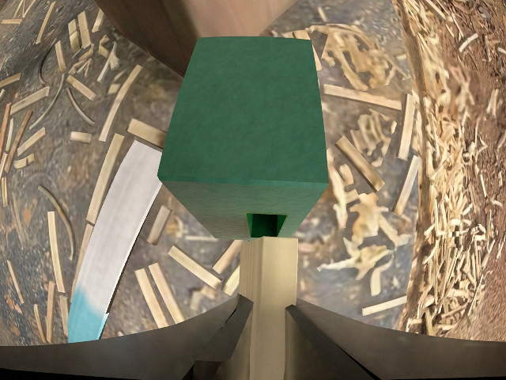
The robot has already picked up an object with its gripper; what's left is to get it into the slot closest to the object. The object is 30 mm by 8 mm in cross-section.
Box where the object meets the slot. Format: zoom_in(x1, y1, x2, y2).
zoom_in(120, 90, 410, 380)
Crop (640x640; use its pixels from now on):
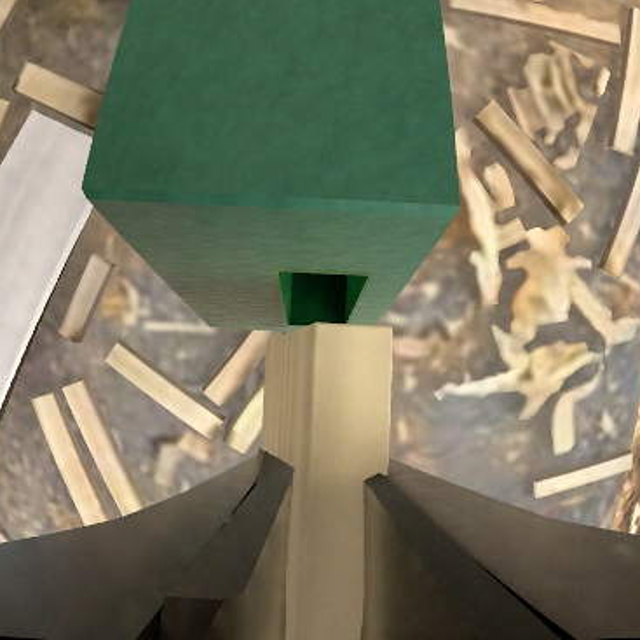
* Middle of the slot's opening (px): (319, 305)
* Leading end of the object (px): (316, 334)
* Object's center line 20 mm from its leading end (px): (309, 496)
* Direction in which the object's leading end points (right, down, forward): [0.05, -0.96, 0.28]
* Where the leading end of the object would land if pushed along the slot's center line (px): (318, 305)

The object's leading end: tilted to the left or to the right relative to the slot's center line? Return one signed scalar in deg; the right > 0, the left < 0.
-1

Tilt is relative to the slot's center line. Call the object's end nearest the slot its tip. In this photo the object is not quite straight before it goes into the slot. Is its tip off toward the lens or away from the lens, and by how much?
Toward the lens, 4°

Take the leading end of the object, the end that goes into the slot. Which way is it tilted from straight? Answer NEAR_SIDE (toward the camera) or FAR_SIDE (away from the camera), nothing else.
NEAR_SIDE

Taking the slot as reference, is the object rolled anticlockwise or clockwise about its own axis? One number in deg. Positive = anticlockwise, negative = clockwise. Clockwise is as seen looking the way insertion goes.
-13

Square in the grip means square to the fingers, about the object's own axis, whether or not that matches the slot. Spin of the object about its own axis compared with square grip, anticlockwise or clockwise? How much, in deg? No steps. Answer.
13° clockwise

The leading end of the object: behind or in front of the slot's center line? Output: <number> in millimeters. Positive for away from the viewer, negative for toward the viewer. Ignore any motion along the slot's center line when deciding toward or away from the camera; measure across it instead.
-0.2

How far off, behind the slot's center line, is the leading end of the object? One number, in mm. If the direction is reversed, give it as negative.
-0.2
